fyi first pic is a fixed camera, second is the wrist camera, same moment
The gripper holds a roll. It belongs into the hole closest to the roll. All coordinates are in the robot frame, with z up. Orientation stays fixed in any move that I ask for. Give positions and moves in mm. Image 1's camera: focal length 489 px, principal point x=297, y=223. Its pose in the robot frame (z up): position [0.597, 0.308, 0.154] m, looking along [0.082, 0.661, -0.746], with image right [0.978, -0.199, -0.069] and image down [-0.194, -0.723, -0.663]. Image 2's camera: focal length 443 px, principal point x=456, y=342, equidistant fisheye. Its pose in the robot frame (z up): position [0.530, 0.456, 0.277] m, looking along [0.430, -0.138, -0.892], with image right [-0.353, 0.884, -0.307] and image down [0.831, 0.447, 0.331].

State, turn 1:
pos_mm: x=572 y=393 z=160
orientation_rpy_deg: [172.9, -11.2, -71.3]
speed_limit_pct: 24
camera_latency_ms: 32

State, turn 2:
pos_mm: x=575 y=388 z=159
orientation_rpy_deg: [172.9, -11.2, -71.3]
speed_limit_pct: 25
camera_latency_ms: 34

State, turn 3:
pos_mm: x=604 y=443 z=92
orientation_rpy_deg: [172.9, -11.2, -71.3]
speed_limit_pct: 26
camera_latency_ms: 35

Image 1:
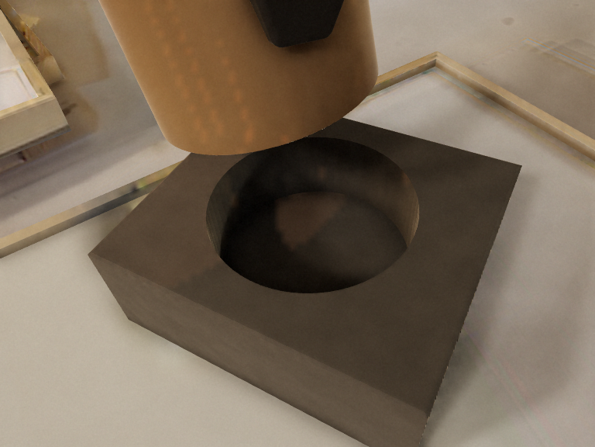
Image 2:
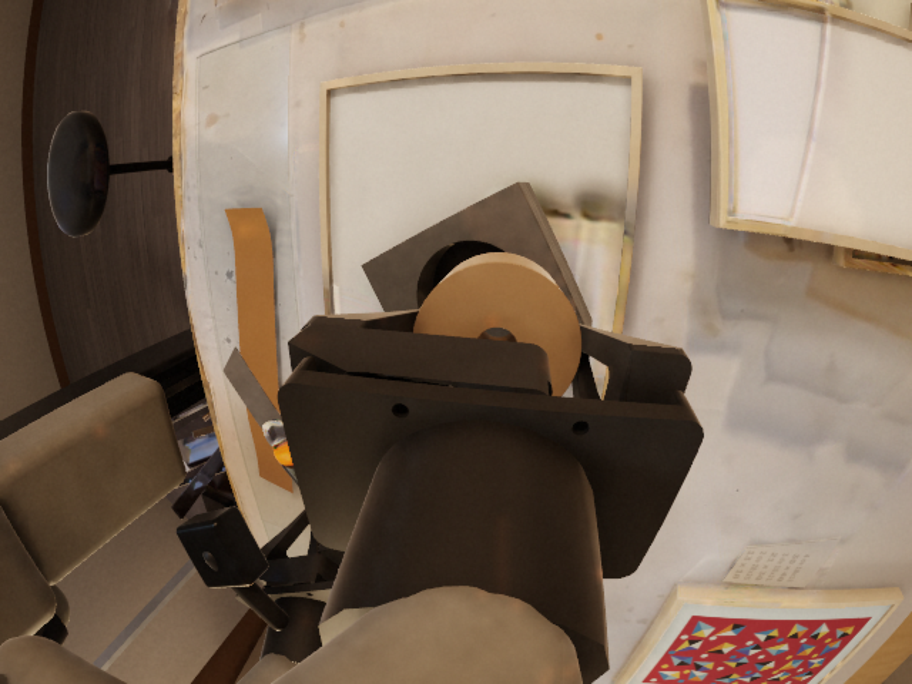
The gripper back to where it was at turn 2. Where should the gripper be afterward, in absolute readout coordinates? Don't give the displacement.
x=575 y=388 z=159
